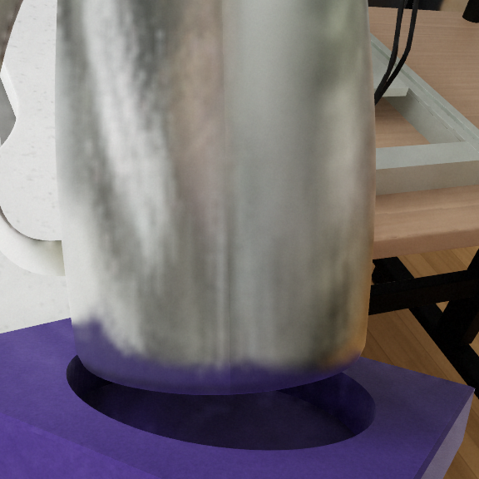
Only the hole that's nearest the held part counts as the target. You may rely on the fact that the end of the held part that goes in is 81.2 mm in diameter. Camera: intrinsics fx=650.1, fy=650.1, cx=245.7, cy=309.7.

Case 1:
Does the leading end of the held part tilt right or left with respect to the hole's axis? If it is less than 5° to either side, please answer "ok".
Right

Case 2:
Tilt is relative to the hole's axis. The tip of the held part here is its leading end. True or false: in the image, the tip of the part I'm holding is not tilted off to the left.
True

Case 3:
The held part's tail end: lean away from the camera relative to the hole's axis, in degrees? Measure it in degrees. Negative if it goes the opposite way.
1

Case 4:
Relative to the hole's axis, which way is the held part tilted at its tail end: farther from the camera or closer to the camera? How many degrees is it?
Farther, 1°

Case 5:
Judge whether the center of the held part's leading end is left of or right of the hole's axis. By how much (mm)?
Left, 1.6 mm

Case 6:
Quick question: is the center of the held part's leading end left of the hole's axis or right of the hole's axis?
Left
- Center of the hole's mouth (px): (223, 379)
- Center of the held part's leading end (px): (221, 350)
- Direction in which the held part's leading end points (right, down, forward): [0.01, 0.97, 0.22]
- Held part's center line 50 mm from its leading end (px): (217, 170)
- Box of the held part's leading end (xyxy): [81, 318, 360, 399]
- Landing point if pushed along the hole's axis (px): (218, 372)
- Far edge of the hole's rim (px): (228, 337)

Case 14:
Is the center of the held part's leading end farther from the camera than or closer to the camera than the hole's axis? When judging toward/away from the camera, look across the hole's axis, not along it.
Farther

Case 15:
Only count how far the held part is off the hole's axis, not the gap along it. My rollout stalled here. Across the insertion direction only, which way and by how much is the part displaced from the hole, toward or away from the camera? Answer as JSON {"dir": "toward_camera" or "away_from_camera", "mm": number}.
{"dir": "away_from_camera", "mm": 5.8}
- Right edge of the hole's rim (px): (373, 400)
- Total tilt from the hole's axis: 9°
